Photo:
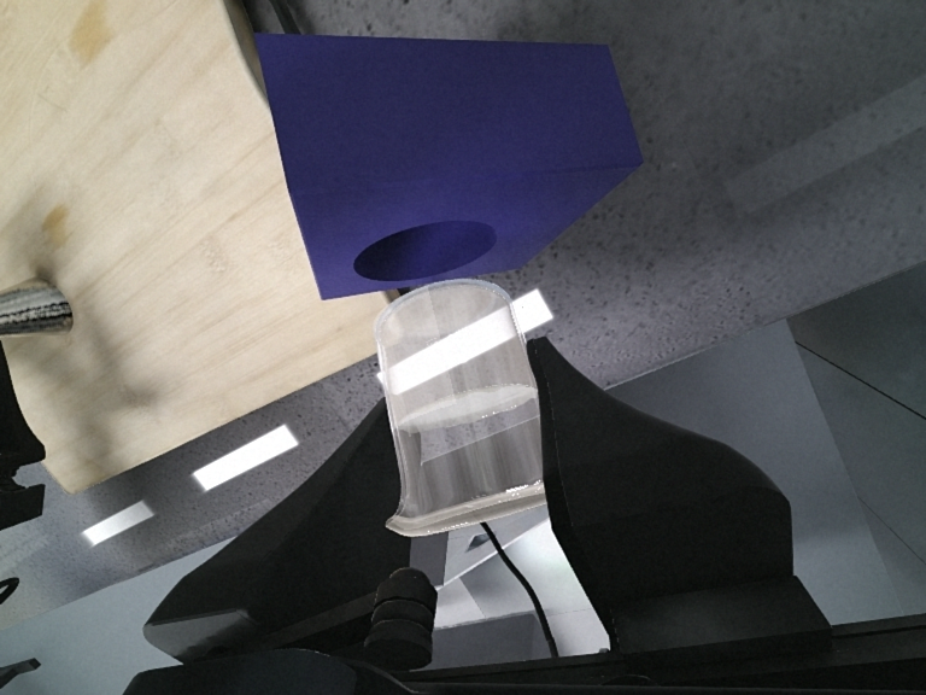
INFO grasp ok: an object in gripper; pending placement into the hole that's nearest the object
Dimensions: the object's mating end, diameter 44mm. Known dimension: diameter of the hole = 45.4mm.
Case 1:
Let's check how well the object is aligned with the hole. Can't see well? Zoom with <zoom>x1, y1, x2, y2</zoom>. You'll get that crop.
<zoom>210, 110, 700, 600</zoom>
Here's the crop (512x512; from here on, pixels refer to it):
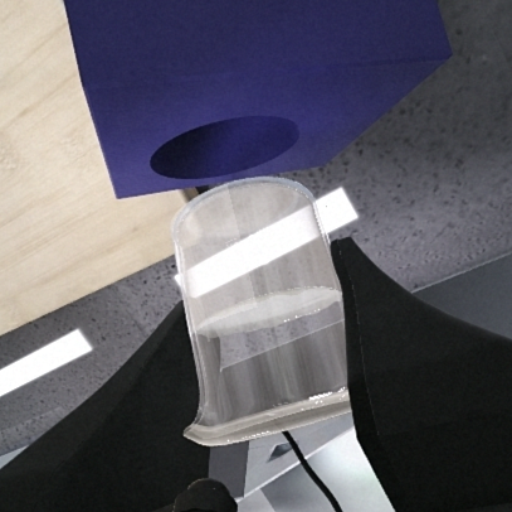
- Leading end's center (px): (241, 209)
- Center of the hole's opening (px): (226, 152)
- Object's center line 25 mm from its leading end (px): (261, 286)
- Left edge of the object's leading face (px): (177, 225)
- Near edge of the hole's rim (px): (219, 121)
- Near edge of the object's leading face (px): (233, 176)
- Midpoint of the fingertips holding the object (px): (272, 290)
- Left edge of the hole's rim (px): (152, 170)
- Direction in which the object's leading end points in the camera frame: [-0.24, -0.91, 0.33]
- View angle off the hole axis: 71°
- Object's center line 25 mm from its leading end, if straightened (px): (261, 289)
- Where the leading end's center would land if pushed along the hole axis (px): (228, 155)
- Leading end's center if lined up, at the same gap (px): (240, 206)
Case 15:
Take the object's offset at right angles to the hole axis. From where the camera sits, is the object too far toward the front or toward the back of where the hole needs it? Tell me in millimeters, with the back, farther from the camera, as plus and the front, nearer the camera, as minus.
+3.5 mm
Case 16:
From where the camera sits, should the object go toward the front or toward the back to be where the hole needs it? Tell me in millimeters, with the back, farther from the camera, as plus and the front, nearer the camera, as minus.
-3.5 mm
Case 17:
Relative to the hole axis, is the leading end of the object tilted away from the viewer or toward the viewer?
Away
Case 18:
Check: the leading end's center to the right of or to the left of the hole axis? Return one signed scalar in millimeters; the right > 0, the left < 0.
0.3
